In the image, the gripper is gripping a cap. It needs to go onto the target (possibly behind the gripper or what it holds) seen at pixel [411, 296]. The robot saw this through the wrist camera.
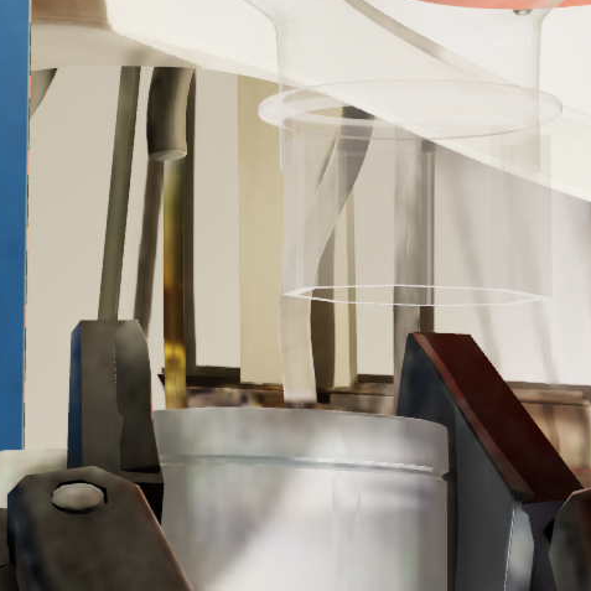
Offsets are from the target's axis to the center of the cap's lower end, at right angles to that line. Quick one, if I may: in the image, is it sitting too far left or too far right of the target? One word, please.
left
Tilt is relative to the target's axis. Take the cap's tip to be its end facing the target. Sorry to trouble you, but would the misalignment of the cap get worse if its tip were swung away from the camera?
Yes
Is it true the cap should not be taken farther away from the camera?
No
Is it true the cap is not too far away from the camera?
Yes
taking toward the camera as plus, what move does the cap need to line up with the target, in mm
-3.5 mm
